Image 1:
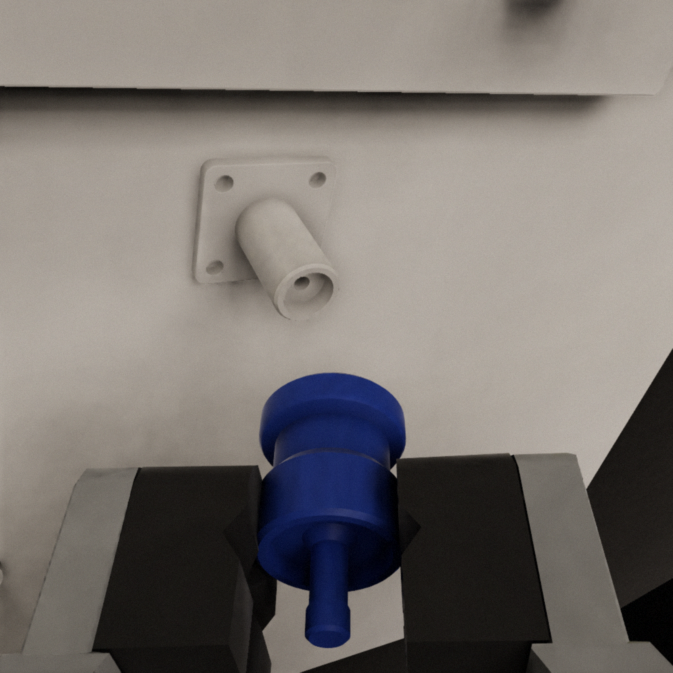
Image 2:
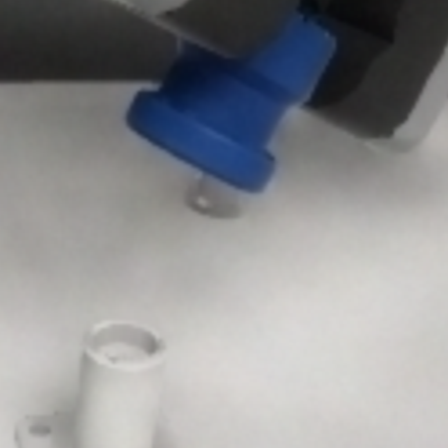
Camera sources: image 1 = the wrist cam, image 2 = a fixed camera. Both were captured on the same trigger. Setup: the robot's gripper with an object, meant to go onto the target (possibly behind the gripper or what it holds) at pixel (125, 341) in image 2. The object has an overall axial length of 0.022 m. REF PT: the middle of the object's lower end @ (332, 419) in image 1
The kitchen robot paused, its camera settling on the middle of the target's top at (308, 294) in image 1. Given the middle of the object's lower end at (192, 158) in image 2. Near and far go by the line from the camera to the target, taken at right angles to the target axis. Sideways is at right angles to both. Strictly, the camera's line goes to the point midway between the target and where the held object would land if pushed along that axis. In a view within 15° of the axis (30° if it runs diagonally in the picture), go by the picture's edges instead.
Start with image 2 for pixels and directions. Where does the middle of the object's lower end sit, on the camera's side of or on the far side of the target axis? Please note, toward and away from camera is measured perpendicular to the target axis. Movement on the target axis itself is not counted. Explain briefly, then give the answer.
Image 2: leading end at (192, 158), target at (125, 341)
Image 1: leading end at (332, 419), target at (308, 294)
Let g be the gap along the axis, d the offset away from image 2's camera, and s the offset to the right in image 2
s ≈ 3.7 mm
In image 2 it looks 16.9 mm out along the axis: 0.84 g + 0.55 d - 0.01 s = 16.9
In image 1 it looks -4.4 mm across the axis (right is positive): -0.86 d - 0.52 s = -4.4
Solving: g = 18.3 mm, d = 2.9 mm
Answer: Far side

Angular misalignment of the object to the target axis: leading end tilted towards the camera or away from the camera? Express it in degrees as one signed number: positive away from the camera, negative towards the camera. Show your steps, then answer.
If it were straight, the object would be seen about 70° from end-on
It's seen about 85° from end-on
Its back end leans 85 - 70 = 15° away from the camera, so its leading end points towards the camera
Answer: -15

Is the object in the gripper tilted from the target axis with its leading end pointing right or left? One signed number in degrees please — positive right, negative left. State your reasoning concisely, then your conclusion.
Leading end at (192, 158)
10 mm back along its center line: (244, 58)
If it were straight, that would be at (208, 49)
The difference has a component of 39.2 px right
At about 11.58 px/mm, that's 39.2 / 11.58 = 3.4 mm
Its back end leans asin(3.4 / 10) = 20° that way, so its leading end points left
Answer: -20
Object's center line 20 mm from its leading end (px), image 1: (328, 609)
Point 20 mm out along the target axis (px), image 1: (383, 416)
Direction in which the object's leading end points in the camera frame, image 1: [0.02, -0.68, 0.73]
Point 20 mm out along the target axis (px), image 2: (150, 144)
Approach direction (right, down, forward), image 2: [-0.09, 0.84, 0.54]
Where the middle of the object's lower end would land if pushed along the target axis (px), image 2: (165, 331)
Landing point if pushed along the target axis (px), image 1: (270, 306)
